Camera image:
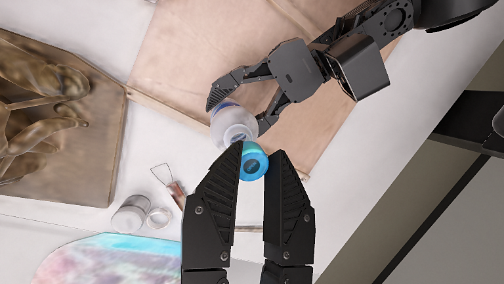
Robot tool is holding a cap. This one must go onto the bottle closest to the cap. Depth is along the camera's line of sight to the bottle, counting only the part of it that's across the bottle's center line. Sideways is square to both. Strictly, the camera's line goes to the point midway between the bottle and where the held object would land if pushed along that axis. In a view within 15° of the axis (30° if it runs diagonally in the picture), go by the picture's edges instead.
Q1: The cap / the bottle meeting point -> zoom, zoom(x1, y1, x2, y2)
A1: zoom(200, 90, 300, 190)
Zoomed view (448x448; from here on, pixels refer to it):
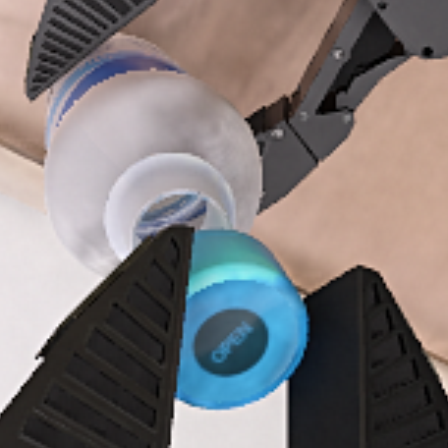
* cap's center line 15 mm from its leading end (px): (228, 337)
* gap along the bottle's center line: 30 mm

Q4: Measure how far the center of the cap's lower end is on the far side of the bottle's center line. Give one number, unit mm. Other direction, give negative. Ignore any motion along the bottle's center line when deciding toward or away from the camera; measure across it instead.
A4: 3
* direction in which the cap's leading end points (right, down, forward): [-0.25, -0.38, 0.89]
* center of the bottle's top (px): (181, 238)

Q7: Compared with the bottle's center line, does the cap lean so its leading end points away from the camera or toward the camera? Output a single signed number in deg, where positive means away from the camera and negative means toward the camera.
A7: -4

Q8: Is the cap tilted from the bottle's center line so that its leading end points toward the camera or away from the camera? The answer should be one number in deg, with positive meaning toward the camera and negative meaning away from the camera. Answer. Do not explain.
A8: 4
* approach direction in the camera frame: [-0.22, -0.32, 0.92]
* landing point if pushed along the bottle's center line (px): (185, 247)
